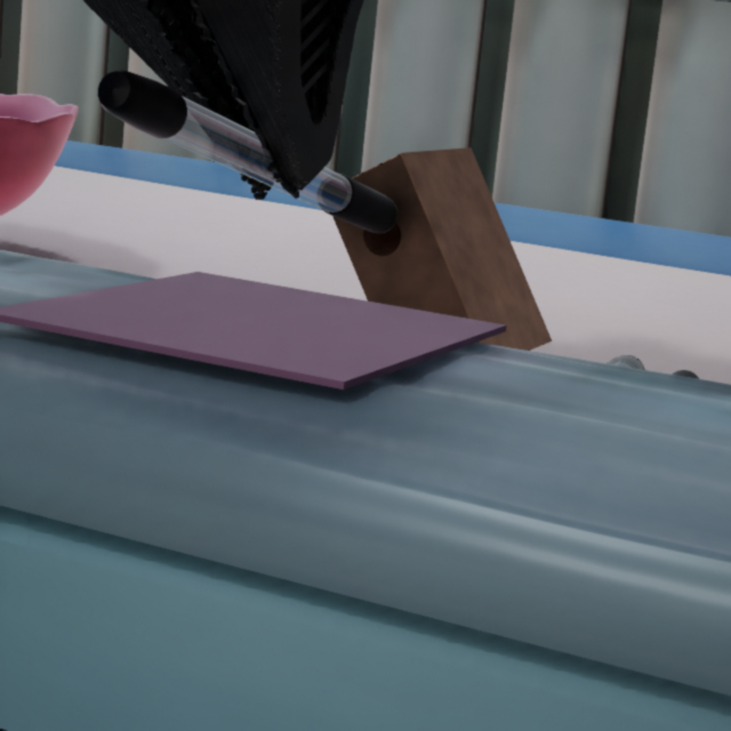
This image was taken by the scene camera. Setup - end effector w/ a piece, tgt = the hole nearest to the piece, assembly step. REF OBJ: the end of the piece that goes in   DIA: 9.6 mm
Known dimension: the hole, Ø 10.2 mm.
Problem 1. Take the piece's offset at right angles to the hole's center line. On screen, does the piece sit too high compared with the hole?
Yes
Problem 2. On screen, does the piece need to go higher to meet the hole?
No
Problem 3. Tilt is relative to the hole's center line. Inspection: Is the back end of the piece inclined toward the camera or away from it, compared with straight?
The back end is inclined 4° toward the camera.
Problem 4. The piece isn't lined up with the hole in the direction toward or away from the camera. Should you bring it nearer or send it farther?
Farther
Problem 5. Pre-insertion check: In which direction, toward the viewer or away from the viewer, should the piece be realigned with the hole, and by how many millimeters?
Away from the viewer, 2 mm
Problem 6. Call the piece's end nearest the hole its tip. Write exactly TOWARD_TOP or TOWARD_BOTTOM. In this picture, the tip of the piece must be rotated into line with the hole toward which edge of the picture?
TOWARD_TOP
